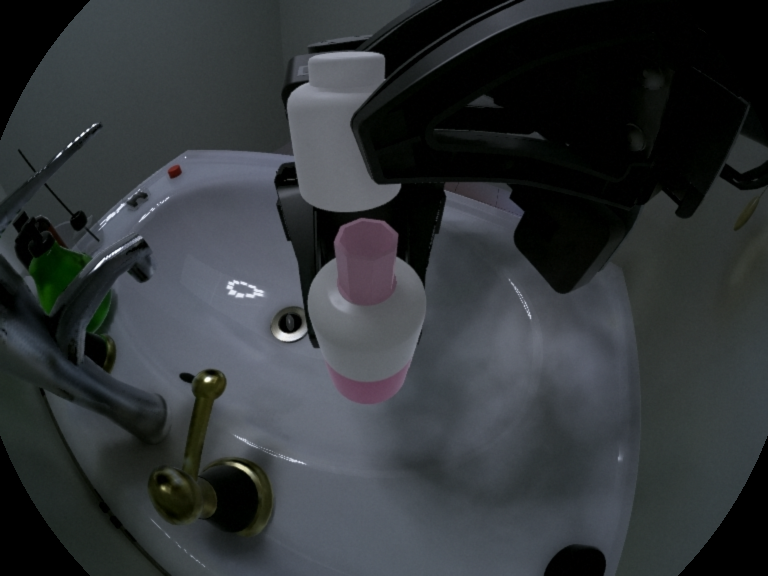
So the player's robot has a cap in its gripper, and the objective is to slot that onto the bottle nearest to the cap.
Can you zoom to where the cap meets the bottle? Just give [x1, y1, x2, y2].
[170, 0, 480, 310]
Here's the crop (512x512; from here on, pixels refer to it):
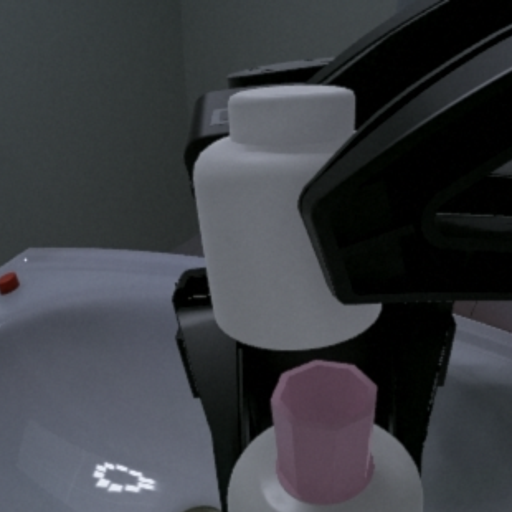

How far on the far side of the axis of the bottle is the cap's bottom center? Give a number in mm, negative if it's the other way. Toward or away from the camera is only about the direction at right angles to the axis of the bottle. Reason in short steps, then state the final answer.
Bottom at (297, 300), bottle at (325, 392)
Gap along the axis ≈ 19.6 mm
Pushed straight on, it lands at (301, 400)
Its miss has a component of 7.7 px towards the camera
Scale that way ≈ 3.96 px/mm
Offset = 7.7 / 3.96 = 1.9 mm
Answer: -1.9

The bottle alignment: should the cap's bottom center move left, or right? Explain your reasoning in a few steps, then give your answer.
Bottom at (297, 300), bottle at (325, 392)
Gap along the axis ≈ 19.6 mm
Pushed straight on, it lands at (301, 400)
Its miss has a component of 24.4 px left
Scale that way ≈ 5.87 px/mm
Offset = 24.4 / 5.87 = 4.2 mm
Answer: Right

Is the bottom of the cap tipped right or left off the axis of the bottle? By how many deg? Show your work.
Bottom at (297, 300)
20 mm back along its center line: (292, 164)
If it were straight, that would be at (294, 164)
The difference has a component of 2.1 px left
At about 8.43 px/mm, that's 2.1 / 8.43 = 0.2 mm
Its rear end leans asin(0.2 / 20) = 1° that way, so its bottom points right
Answer: Right, 1°
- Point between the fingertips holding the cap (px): (297, 212)
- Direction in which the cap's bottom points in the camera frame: [-0.03, 0.61, 0.79]
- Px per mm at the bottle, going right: 5.8
